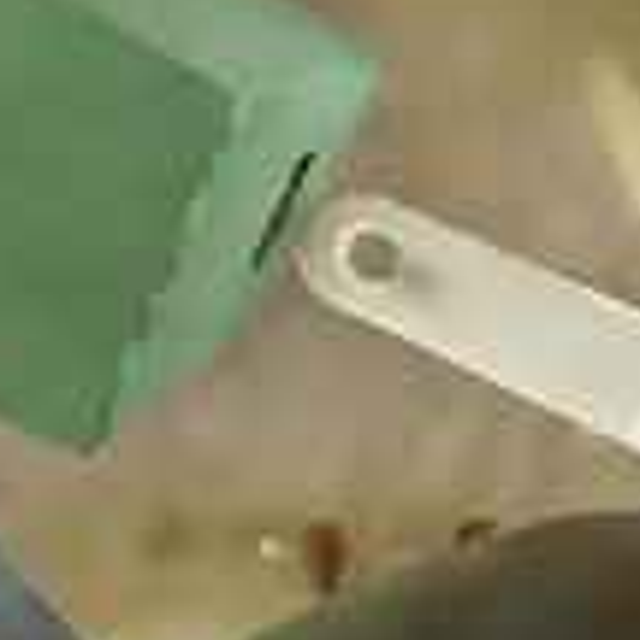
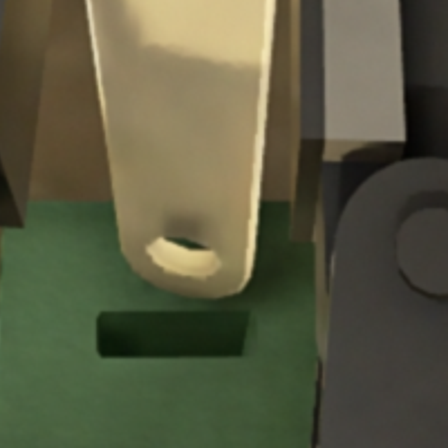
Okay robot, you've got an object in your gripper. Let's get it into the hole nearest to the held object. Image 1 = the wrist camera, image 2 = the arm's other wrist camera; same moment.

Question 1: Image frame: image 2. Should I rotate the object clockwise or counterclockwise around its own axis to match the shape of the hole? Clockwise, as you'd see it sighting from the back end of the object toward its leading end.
counterclockwise

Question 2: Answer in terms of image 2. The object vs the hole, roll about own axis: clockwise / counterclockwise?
clockwise

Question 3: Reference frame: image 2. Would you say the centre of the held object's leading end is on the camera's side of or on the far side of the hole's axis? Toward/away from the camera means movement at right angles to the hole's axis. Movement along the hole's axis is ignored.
far side

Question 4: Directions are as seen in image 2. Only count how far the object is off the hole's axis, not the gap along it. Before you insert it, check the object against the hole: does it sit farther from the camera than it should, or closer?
Farther

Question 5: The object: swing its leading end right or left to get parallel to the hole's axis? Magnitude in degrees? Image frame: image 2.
4° left

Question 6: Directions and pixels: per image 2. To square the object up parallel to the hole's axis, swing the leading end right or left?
left
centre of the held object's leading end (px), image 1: (298, 222)
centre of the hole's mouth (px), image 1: (278, 216)
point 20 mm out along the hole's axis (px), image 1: (428, 299)
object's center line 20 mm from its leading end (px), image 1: (447, 291)
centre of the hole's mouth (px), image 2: (176, 333)
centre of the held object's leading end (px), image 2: (188, 286)
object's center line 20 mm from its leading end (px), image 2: (185, 198)
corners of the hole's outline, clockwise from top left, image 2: (96, 311), (255, 310), (258, 357), (96, 358)
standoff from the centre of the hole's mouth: 1 mm
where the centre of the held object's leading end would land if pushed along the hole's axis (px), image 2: (187, 291)
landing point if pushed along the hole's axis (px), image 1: (288, 217)

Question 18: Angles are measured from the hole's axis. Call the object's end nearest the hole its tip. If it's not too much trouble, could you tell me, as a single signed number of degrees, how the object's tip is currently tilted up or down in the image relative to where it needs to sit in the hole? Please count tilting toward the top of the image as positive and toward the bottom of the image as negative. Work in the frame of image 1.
-4°
